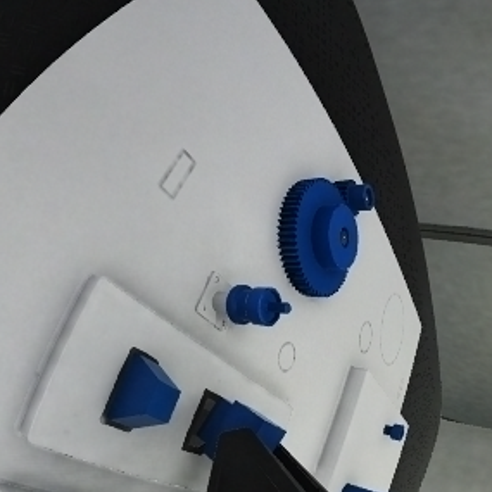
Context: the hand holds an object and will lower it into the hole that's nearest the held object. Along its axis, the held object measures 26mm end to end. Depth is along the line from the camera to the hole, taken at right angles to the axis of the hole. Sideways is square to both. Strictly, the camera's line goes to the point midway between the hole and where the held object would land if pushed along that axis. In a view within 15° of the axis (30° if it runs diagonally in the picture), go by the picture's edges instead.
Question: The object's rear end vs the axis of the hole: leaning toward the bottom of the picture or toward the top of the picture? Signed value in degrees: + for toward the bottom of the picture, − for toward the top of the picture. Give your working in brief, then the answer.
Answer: Leading end at (215, 418)
10 mm back along its center line: (230, 431)
If it were straight, that would be at (235, 425)
The difference has a component of 6.9 px toward the bottom of the picture
At about 2.86 px/mm, that's 6.9 / 2.86 = 2.4 mm
Its rear end leans asin(2.4 / 10) = 14° that way, so its leading end points toward the top of the picture
=> 14

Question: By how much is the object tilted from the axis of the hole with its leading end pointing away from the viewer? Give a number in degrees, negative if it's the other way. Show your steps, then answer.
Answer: Leading end at (215, 418)
10 mm back along its center line: (230, 431)
If it were straight, that would be at (235, 425)
The difference has a component of 2.3 px toward the viewer
At about 1.8 px/mm, that's 2.3 / 1.8 = 1.3 mm
Its rear end leans asin(1.3 / 10) = 7° that way, so its leading end points away from the viewer
=> 7
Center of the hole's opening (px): (206, 424)
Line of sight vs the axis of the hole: 47°
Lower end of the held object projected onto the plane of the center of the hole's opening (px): (210, 416)
